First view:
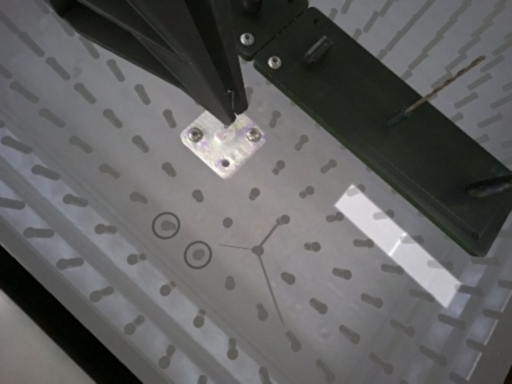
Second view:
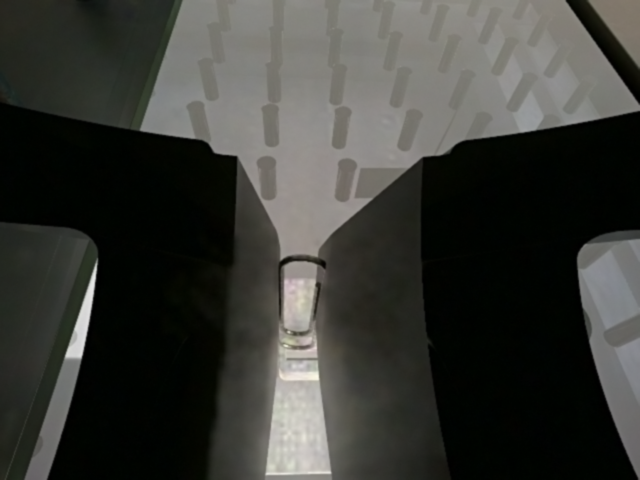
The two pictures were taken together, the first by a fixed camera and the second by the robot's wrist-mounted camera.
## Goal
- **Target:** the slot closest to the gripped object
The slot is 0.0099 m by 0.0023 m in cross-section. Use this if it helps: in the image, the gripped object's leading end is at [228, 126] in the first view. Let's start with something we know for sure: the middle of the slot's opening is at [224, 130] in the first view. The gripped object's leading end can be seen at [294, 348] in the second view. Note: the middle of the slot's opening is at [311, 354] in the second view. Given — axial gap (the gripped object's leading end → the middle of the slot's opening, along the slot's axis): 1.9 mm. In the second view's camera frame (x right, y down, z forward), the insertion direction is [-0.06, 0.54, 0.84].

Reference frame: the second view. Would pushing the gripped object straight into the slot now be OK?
Not yet. Roll the gripped object 6° counterclockwise, as seen from its rear end. Move the gripped object 3 mm right. Then push it straight in.
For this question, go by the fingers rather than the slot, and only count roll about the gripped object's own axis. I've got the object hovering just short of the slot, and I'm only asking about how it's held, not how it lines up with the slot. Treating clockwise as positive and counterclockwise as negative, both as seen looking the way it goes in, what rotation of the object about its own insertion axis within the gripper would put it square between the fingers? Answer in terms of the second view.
-6°
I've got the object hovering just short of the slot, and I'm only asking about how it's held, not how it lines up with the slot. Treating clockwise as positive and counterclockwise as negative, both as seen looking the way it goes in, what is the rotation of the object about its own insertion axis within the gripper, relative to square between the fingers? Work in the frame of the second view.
6°
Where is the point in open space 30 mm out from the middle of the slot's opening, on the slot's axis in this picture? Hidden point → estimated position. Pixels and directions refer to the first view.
[224, 102]
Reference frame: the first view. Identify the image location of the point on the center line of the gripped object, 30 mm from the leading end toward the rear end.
[229, 96]
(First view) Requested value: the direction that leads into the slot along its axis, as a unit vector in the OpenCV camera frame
[-0.12, 0.20, 0.97]
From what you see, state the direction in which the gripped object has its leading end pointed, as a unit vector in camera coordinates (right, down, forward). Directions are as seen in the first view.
[-0.11, 0.19, 0.98]
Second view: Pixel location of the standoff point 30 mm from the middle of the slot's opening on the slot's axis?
[320, 285]
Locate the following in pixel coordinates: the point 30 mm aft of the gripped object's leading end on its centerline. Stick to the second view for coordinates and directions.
[300, 274]
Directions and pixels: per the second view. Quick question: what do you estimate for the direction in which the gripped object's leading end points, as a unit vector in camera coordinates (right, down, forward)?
[-0.08, 0.55, 0.83]
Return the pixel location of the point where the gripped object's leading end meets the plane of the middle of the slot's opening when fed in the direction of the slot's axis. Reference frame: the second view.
[294, 351]
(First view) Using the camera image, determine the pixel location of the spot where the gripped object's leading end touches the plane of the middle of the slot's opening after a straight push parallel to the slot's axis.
[228, 128]
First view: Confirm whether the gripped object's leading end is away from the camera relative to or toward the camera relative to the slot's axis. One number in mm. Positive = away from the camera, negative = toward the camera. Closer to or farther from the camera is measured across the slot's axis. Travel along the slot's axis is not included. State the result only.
2
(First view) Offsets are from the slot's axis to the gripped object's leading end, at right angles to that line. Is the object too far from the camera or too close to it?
Too far from the camera, by 2 mm.
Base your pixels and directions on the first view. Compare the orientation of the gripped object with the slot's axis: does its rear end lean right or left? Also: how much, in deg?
0°
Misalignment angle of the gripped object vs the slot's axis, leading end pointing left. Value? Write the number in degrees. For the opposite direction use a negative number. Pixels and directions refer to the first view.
0
